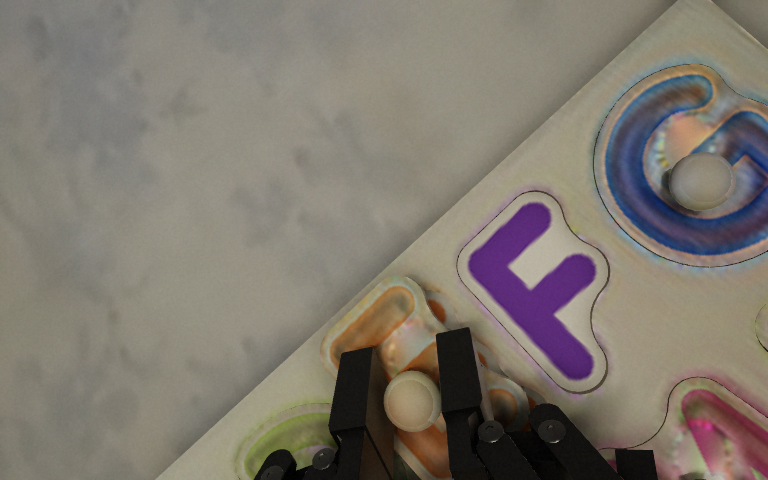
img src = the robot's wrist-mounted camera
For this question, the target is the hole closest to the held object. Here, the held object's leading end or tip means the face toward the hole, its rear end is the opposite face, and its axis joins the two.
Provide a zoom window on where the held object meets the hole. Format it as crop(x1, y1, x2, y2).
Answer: crop(300, 50, 730, 480)
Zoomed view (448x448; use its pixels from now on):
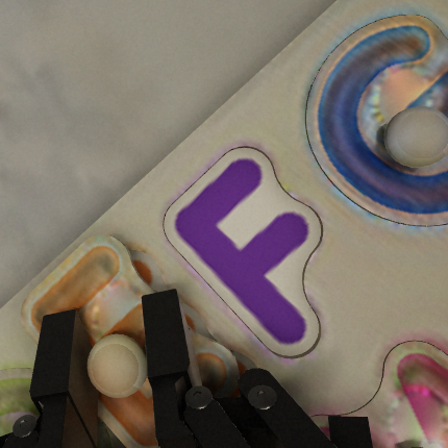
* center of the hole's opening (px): [153, 352]
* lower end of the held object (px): [126, 341]
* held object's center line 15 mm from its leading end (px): [114, 351]
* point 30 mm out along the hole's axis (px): [136, 387]
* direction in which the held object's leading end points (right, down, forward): [0.22, 0.11, 0.97]
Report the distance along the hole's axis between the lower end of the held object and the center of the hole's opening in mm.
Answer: Hard to tell when looking along the axis: roughly 3 to 18 mm. A side view would settle it.
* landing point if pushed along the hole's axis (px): [131, 334]
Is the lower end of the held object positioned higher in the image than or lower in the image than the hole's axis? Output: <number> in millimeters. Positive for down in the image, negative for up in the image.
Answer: -4.0
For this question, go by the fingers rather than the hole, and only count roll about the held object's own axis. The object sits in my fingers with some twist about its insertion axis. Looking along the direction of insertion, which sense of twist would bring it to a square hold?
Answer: Clockwise
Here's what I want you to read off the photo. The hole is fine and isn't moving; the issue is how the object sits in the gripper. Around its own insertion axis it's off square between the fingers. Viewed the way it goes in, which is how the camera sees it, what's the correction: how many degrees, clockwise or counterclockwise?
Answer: 32 degrees clockwise
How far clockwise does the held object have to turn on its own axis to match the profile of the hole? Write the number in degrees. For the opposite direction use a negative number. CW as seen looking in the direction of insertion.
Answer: 1
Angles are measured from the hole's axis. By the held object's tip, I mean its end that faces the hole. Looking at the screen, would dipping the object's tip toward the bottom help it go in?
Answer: No
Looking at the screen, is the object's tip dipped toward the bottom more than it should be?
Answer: Yes
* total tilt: 3°
